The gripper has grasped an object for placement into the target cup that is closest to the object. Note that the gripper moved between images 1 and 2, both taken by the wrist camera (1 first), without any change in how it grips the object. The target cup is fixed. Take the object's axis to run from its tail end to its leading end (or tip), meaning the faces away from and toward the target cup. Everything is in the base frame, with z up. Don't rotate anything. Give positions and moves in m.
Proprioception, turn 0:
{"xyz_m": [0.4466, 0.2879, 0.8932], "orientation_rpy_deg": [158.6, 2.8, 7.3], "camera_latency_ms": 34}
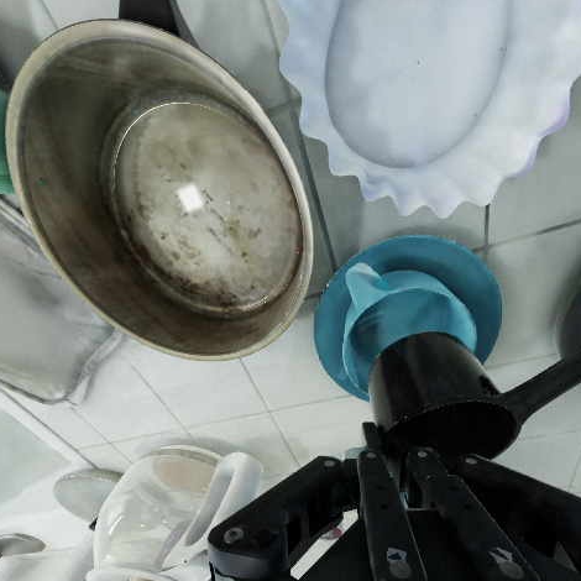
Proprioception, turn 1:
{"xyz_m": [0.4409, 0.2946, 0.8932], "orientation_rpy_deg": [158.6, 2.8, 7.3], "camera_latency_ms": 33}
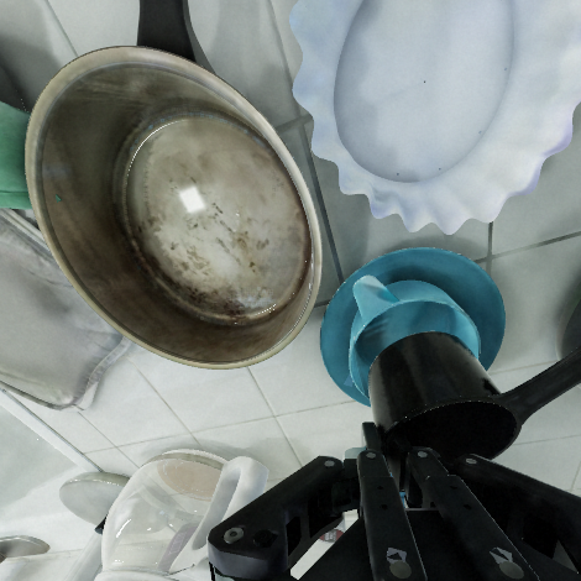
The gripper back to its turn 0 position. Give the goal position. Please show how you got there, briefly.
Now at [0.4409, 0.2946, 0.8932]
Move by [0.0057, -0.0067, 0.0000]
x: 0.4409 + 0.0057 = 0.4466
y: 0.2946 - 0.0067 = 0.2879
z: 0.8932 + 0.0000 = 0.8932
Answer: [0.4466, 0.2879, 0.8932]
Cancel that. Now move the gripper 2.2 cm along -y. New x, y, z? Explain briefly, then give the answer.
Now at [0.4409, 0.2946, 0.8932]
Move by [0.0000, -0.0220, 0.0000]
x: 0.4409 + 0.0000 = 0.4409
y: 0.2946 - 0.0220 = 0.2726
z: 0.8932 + 0.0000 = 0.8932
Answer: [0.4409, 0.2726, 0.8932]
